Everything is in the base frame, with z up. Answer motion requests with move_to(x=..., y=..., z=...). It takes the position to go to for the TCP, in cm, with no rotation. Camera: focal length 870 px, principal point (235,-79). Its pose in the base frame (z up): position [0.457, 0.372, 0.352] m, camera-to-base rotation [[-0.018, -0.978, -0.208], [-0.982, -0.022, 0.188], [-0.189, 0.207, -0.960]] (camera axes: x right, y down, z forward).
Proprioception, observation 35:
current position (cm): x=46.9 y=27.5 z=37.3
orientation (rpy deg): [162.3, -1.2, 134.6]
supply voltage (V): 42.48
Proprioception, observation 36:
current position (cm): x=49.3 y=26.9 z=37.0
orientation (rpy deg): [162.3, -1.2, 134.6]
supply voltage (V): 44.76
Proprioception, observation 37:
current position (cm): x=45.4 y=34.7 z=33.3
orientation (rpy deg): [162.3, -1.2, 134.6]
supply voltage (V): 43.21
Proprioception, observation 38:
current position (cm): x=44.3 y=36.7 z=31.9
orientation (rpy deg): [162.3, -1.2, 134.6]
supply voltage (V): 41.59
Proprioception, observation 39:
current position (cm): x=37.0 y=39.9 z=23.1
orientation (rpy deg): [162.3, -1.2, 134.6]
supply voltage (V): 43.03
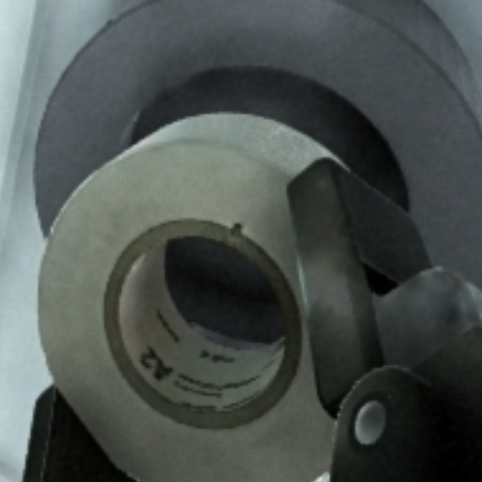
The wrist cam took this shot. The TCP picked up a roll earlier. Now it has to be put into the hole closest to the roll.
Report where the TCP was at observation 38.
x=44.3 y=36.7 z=31.9
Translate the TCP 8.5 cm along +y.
move_to(x=37.0, y=48.4, z=23.1)
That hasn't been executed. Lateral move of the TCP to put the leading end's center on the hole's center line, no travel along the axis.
move_to(x=37.1, y=39.9, z=23.1)
